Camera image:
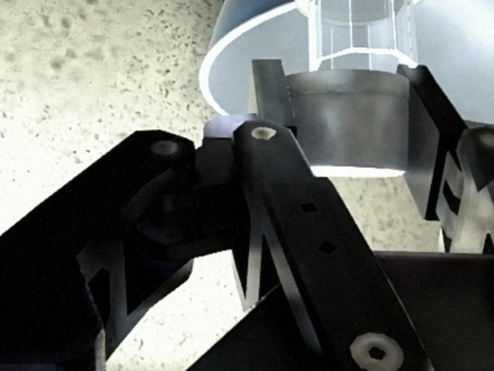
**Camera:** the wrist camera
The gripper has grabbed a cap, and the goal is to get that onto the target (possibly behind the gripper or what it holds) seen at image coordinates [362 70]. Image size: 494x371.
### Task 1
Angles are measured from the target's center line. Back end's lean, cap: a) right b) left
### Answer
b
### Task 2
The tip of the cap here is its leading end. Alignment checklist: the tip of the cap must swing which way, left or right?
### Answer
left
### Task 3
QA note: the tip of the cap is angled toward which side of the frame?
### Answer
Right
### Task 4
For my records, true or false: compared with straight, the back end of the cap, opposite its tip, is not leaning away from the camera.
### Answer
False
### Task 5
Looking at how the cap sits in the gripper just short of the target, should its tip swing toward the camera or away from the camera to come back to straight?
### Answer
Its tip should swing 10° away from the camera.
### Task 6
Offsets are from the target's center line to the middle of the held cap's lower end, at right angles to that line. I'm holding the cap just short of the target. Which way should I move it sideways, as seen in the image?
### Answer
Right.
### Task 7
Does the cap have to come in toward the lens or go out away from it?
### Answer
out
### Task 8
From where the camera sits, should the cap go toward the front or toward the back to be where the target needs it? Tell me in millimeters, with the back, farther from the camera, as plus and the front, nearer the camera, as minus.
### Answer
+2.9 mm
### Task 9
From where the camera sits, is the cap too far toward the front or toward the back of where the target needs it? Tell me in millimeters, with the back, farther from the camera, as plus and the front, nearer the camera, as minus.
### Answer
-2.9 mm
